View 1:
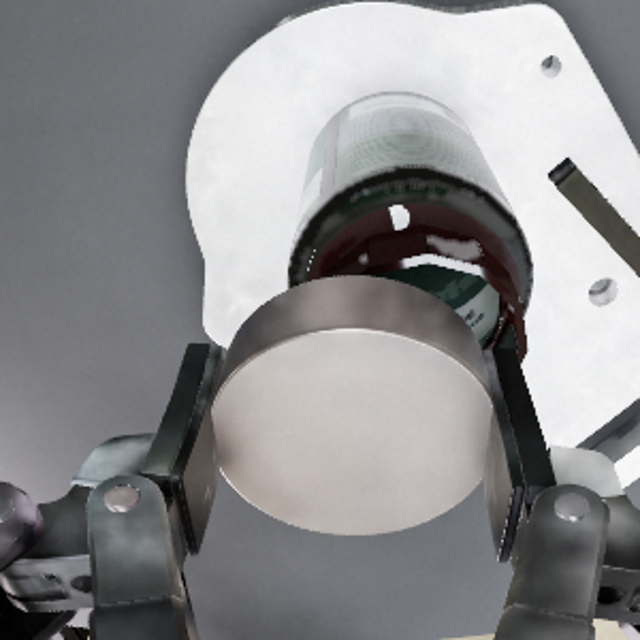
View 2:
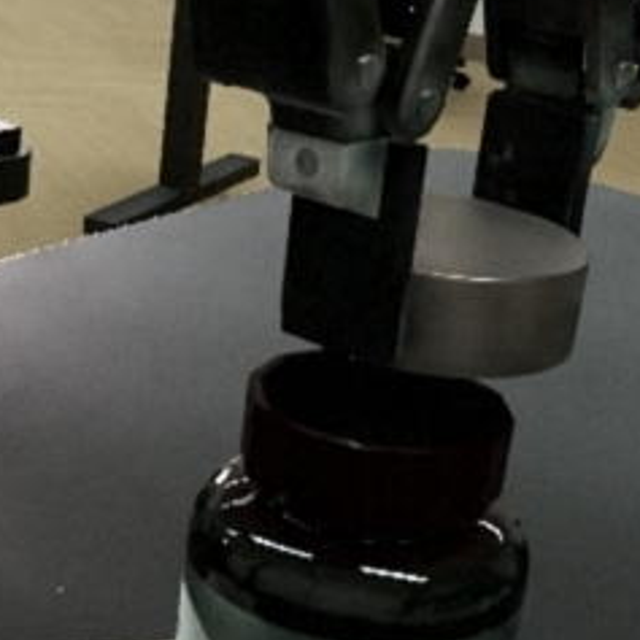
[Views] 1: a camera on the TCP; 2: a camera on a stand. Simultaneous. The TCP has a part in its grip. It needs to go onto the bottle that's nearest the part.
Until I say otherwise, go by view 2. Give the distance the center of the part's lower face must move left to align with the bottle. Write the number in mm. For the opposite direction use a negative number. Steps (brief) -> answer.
Leading end at [426, 323], bottle at [381, 397]
Gap along the axis ≈ 10.5 mm
Pushed straight on, it lands at [418, 376]
Its miss has a component of 32.5 px right
Scale that way ≈ 5.47 px/mm
Offset = 32.5 / 5.47 = 5.9 mm
So: 5.9

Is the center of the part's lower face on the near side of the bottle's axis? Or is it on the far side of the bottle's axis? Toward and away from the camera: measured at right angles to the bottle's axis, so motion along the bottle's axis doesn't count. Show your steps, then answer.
View 2: leading end at [426, 323], bottle at [381, 397]
View 1: leading end at [354, 387], bottle at [420, 351]
Let g be the gap along the axis, d the offset away from view 2's camera, and s the offset to the right in view 2
s ≈ 6.0 mm
In view 2 it looks 14.6 mm out along the axis: 0.93 g + 0.37 d = 14.6
In view 1 it looks -14.4 mm across the axis (right is positive): -0.93 d - 0.38 s = -14.4
Solving: g = 10.5 mm, d = 13.0 mm
So: far side

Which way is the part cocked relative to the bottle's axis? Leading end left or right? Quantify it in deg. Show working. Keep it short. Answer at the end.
Leading end at [426, 323]
10 mm back along its center line: [434, 271]
If it were straight, that would be at [434, 272]
The difference has a component of 0.2 px left
At about 5.5 px/mm, that's 0.2 / 5.5 = 0.0 mm
Its rear end leans asin(0.0 / 10) = 0° that way
So: 0 deg
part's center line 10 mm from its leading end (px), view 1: [354, 419]
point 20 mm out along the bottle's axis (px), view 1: [428, 409]
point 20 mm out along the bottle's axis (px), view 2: [397, 292]
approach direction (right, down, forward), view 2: [-0.14, 0.91, 0.39]
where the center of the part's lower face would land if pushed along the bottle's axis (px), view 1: [354, 358]
